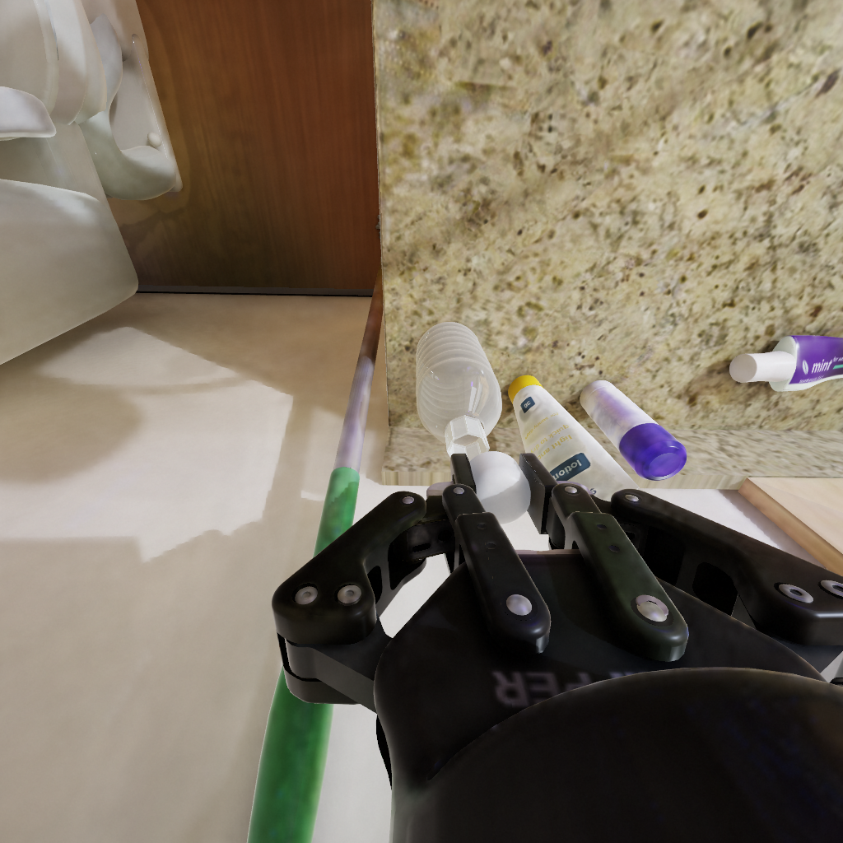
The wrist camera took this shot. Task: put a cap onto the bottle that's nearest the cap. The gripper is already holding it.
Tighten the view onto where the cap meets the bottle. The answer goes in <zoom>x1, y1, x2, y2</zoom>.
<zoom>410, 420, 550, 560</zoom>
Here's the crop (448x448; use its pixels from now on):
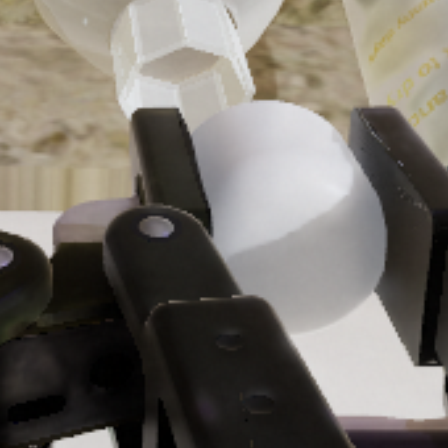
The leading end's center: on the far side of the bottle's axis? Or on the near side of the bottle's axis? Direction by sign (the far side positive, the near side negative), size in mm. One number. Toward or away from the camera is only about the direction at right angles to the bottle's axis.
3.1
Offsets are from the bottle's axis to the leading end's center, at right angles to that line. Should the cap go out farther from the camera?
No
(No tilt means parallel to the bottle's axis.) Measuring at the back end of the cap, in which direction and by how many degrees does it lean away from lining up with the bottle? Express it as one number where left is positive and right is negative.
-3°
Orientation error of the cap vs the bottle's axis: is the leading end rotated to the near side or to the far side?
Far side
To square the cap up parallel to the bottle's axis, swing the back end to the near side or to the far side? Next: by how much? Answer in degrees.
15° to the far side
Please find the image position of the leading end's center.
[262, 187]
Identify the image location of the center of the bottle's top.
[186, 96]
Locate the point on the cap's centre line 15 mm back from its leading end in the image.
[282, 231]
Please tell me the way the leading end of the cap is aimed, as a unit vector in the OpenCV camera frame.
[0.01, -0.26, 0.97]
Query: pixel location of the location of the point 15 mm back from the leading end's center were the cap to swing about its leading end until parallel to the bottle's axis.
[281, 256]
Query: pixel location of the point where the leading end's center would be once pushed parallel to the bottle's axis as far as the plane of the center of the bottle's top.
[238, 99]
